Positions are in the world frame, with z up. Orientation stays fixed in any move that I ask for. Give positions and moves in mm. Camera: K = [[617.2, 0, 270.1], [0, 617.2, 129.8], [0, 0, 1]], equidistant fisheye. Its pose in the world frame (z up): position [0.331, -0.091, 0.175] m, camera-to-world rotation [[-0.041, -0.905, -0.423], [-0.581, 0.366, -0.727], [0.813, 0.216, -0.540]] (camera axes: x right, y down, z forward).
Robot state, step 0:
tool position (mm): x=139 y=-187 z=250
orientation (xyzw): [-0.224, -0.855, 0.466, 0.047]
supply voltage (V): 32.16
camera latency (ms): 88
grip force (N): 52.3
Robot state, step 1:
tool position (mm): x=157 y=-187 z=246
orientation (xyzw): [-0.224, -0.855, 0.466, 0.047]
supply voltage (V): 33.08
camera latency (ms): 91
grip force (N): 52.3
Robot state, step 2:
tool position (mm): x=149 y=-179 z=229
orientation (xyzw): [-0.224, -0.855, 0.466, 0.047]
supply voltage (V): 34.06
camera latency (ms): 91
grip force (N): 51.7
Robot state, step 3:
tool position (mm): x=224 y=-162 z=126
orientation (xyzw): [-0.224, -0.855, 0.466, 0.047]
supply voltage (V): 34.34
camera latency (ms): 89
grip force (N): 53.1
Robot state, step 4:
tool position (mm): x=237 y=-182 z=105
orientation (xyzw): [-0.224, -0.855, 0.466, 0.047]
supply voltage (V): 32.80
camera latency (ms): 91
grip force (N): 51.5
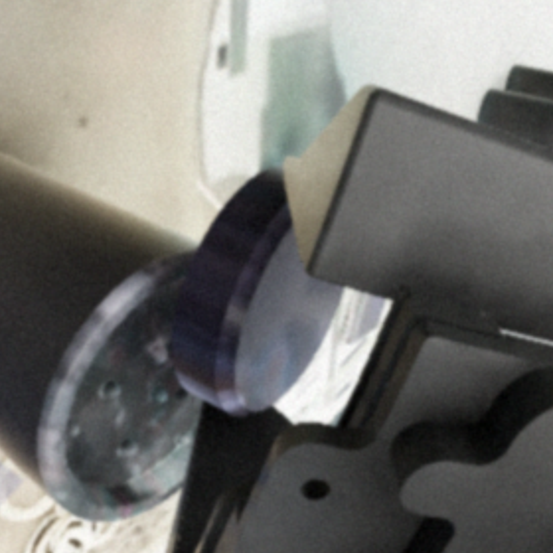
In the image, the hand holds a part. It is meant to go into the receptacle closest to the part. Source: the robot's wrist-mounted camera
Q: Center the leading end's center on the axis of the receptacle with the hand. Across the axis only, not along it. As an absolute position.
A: x=220 y=-154 z=105

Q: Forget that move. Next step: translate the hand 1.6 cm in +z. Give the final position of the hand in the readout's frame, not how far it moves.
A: x=237 y=-182 z=121
